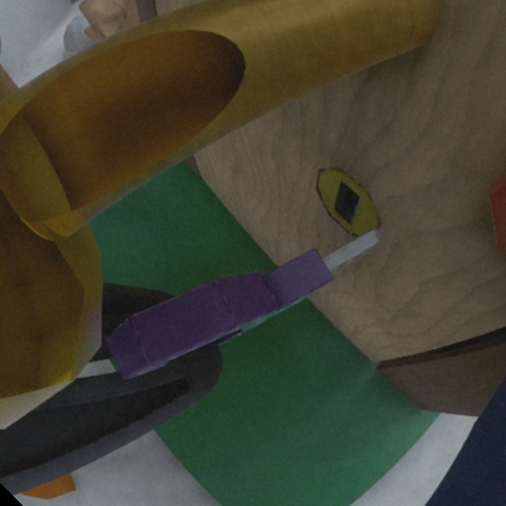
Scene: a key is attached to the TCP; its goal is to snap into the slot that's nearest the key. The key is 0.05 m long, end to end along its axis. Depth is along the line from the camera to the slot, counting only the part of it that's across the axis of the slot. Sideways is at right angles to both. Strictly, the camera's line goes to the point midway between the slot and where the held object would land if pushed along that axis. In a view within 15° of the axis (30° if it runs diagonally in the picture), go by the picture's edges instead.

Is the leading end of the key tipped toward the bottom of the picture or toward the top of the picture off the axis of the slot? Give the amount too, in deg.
Down, 11°
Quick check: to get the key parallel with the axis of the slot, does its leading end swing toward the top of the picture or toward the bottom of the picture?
Up
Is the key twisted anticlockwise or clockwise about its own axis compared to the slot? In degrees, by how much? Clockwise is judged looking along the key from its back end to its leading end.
Clockwise, 8°
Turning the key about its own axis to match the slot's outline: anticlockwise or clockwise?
Anticlockwise
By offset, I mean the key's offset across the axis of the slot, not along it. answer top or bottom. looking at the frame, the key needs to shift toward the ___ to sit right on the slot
top
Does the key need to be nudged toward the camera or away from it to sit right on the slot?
Away from it
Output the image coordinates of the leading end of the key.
(374, 238)
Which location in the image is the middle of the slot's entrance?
(346, 204)
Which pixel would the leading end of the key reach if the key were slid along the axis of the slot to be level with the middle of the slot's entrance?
(383, 229)
